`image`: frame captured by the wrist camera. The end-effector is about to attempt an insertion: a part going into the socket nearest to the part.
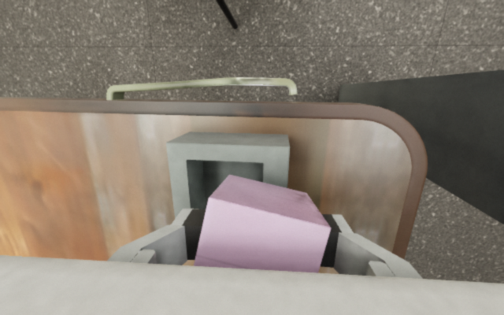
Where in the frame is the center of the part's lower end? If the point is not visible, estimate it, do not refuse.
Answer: (258, 221)
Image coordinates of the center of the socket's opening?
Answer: (225, 197)
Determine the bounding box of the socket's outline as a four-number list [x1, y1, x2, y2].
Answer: [185, 159, 263, 232]
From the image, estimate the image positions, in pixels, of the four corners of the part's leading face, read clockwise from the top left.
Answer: (229, 173), (307, 192), (287, 266), (212, 247)
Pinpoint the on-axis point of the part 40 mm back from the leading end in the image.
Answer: (256, 257)
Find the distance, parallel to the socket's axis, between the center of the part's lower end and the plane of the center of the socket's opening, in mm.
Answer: 9.8 mm
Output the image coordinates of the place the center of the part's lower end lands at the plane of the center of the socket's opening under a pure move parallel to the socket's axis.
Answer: (259, 212)
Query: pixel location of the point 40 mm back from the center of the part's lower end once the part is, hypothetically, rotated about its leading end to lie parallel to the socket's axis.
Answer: (250, 272)
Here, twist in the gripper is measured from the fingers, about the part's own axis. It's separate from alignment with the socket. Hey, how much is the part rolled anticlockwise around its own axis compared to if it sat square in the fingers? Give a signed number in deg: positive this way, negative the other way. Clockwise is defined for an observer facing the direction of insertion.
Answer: -12
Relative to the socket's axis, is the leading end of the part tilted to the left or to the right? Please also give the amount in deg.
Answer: 0°
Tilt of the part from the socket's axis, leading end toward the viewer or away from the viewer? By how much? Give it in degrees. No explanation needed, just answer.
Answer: Away, 12°
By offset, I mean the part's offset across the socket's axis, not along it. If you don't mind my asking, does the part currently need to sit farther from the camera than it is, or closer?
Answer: closer
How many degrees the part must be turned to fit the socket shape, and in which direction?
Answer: 12° counterclockwise
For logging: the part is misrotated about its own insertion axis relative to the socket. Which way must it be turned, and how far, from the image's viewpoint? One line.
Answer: counterclockwise 12 degrees
